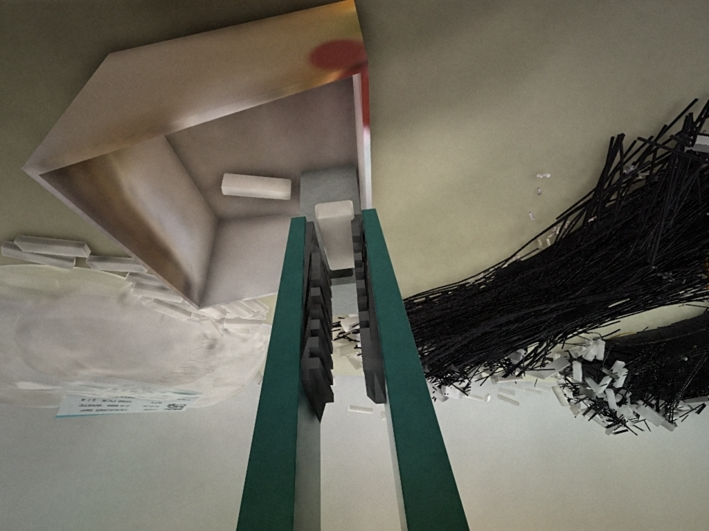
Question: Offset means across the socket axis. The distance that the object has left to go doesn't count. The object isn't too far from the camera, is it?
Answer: No, it isn't.
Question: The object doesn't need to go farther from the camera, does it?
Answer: Yes, it does.
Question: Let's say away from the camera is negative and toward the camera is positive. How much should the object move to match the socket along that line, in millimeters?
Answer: -2.1 mm
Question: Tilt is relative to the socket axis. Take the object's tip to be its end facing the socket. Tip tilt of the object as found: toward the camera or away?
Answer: As found, the tip is tilted 5° away from the camera.
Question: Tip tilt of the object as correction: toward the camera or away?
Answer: As correction, the tip should be tilted 5° toward the camera.
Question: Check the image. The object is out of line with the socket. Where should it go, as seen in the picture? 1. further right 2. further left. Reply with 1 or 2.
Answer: 2
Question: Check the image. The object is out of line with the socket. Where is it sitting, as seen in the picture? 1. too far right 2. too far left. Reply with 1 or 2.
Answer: 1
